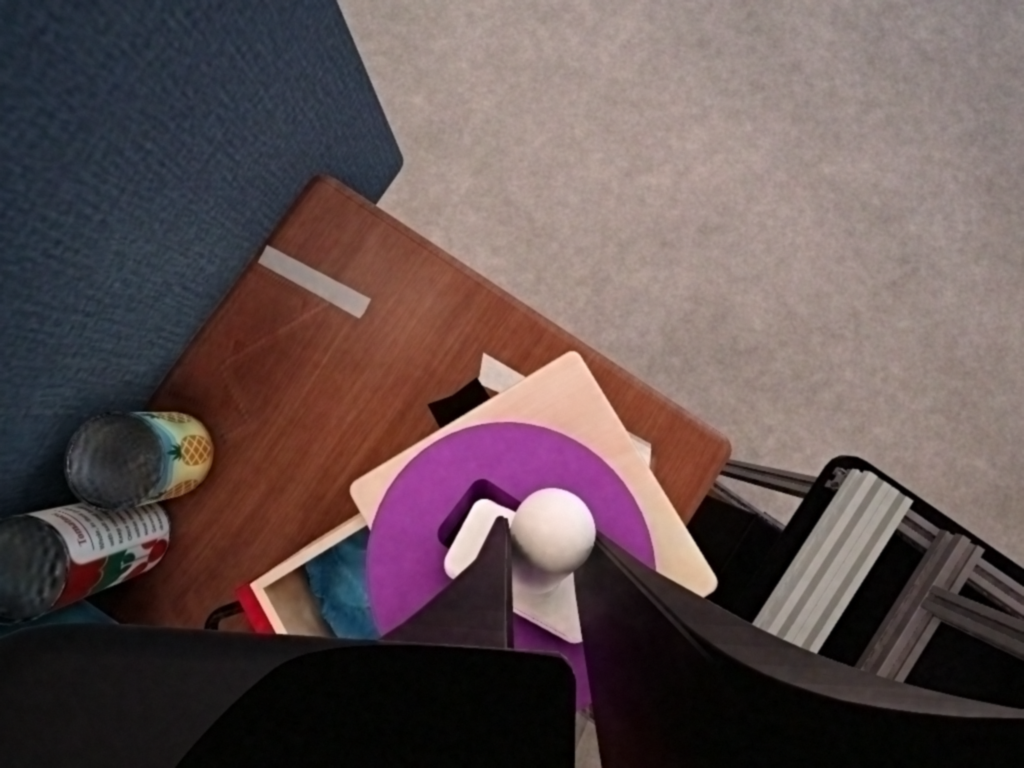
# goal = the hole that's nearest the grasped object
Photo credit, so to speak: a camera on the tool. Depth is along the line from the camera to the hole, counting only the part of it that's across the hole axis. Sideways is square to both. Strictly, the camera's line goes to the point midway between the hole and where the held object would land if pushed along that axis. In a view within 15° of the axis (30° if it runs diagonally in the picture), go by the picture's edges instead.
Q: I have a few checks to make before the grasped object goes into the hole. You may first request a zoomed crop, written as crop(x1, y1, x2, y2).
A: crop(360, 408, 720, 768)
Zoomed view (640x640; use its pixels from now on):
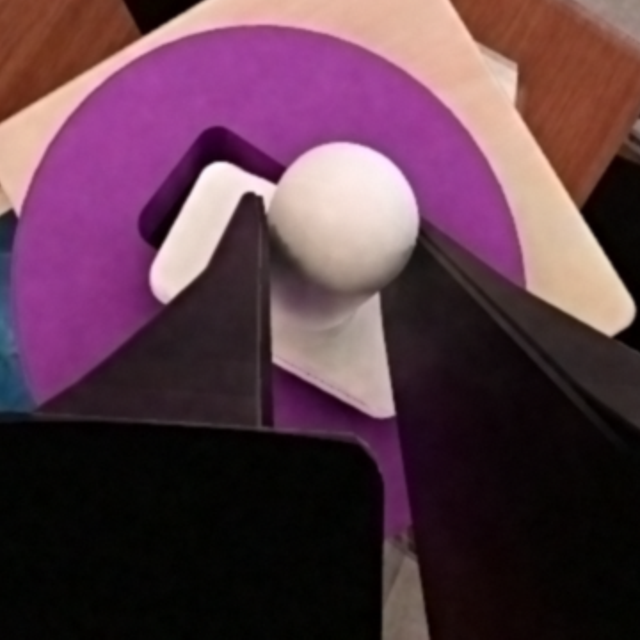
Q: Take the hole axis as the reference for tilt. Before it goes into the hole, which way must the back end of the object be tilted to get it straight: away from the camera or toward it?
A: The back end must be tilted 3° away from the camera.
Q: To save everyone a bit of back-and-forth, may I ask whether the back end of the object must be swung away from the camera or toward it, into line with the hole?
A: Away
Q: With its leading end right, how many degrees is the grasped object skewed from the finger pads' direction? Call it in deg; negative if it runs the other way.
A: -2
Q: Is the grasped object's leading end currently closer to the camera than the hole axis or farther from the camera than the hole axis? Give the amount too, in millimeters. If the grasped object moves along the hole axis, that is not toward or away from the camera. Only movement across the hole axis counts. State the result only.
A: closer, 6 mm
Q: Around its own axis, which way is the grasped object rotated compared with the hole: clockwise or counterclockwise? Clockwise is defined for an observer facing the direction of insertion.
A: counterclockwise
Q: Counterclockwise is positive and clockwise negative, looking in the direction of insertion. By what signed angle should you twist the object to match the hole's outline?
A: -8°
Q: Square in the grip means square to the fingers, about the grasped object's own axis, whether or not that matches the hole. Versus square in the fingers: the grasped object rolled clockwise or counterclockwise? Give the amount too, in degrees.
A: clockwise, 22°
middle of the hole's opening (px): [277, 244]
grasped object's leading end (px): [294, 286]
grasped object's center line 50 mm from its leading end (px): [351, 206]
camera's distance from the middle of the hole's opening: 16.4 cm
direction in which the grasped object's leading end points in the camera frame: [-0.12, 0.54, 0.83]
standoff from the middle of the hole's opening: 4 mm
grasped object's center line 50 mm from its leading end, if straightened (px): [353, 188]
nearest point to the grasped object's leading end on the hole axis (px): [280, 237]
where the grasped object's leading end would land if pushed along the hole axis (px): [291, 292]
